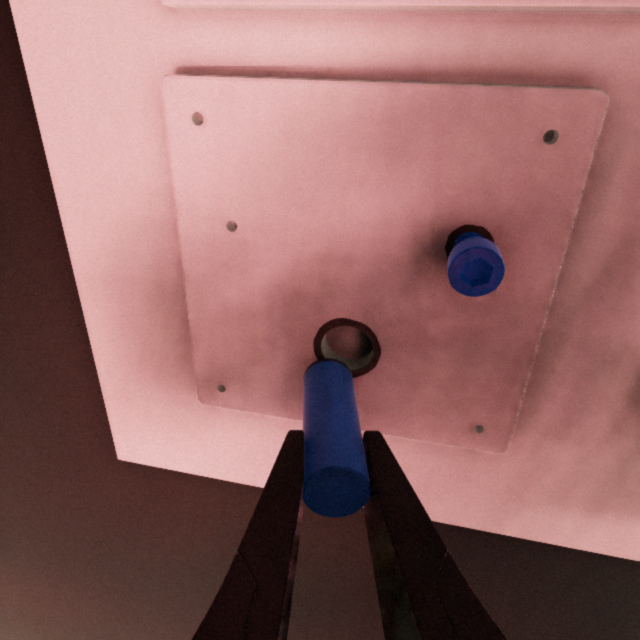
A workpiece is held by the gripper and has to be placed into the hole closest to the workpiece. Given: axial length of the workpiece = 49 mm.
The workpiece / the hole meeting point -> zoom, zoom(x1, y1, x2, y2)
zoom(160, 270, 430, 540)
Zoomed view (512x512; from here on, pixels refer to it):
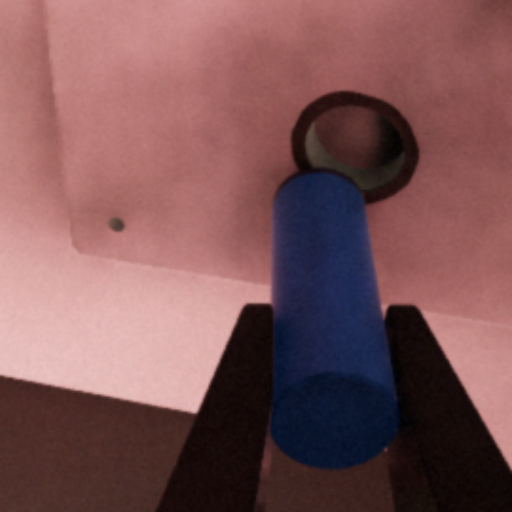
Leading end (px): x=318, y=206
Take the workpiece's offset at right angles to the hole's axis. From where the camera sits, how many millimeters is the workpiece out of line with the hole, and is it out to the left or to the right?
2.8 mm, to the left
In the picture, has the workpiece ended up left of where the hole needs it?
Yes
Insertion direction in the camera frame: [0.21, -0.45, 0.87]
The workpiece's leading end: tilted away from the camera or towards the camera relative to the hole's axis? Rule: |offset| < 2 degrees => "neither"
Away
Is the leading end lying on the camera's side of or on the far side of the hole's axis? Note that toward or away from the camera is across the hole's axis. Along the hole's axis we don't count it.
Far side
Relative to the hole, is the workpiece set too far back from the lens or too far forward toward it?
Too far back from the lens, 10.8 mm.
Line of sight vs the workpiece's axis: 32 degrees
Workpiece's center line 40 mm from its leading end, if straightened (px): x=259, y=374
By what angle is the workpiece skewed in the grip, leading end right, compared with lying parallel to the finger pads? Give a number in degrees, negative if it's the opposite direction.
1
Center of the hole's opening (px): x=354, y=150
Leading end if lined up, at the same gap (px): x=350, y=161
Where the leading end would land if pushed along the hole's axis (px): x=322, y=194
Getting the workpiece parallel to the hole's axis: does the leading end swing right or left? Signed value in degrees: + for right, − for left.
12
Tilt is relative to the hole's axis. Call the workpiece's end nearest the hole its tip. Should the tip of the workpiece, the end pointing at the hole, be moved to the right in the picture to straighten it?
Yes
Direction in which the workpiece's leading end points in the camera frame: [-0.02, -0.42, 0.91]
